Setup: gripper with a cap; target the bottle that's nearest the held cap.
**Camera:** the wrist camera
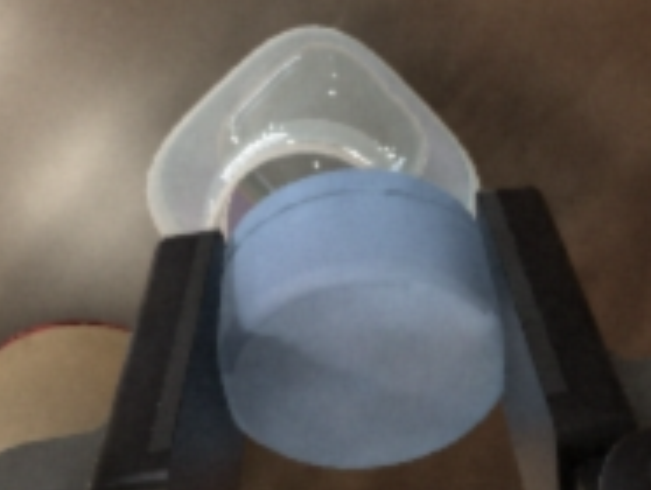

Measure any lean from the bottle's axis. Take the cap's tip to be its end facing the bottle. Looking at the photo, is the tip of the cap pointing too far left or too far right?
It's pointing too far left.

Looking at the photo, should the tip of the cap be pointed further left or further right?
It should be pointed further right.

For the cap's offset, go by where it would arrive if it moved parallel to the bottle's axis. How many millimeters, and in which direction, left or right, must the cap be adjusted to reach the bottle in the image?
6 mm, left

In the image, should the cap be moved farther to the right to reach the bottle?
No

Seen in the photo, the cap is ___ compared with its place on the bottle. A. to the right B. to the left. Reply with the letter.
A

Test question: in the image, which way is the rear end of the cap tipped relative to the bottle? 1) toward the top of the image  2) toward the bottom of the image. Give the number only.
2

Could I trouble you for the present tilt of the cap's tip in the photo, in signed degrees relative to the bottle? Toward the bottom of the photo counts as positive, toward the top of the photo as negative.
-31°

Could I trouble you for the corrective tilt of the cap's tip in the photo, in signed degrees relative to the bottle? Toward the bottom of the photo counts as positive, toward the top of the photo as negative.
+31°
